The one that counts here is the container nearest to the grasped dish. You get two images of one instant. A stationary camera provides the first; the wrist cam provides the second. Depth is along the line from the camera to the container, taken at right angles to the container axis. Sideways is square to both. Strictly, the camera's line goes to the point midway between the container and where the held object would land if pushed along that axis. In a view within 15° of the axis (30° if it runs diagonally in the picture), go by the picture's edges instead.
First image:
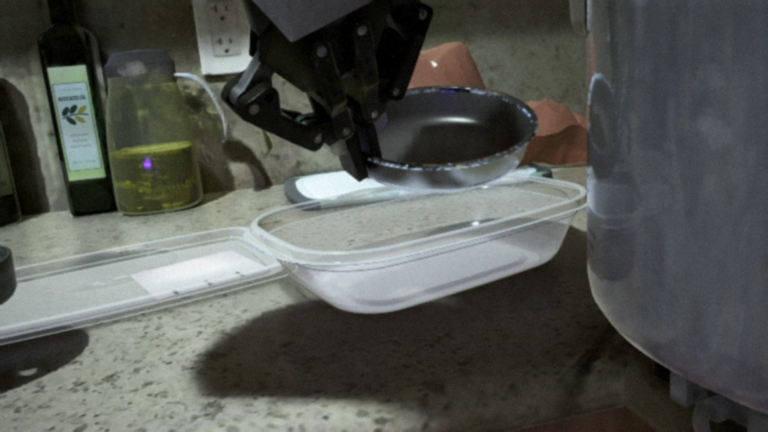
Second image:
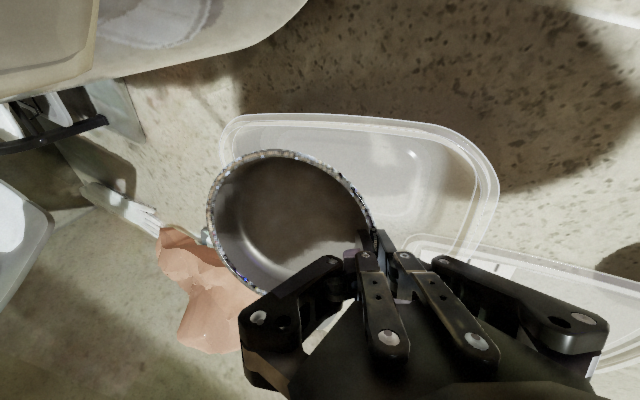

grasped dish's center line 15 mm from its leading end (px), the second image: (290, 232)
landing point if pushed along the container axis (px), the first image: (441, 201)
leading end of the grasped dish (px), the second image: (297, 223)
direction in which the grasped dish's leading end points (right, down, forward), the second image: [0.25, -0.38, 0.89]
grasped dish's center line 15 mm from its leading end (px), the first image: (438, 136)
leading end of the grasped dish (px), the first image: (438, 156)
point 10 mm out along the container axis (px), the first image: (421, 190)
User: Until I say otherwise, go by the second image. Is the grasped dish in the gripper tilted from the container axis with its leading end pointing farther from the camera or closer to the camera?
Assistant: farther
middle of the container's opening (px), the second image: (328, 204)
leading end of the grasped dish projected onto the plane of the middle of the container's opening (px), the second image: (313, 200)
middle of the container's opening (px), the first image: (422, 204)
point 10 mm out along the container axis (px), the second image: (324, 211)
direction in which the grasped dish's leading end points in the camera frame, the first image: [0.07, 0.84, 0.53]
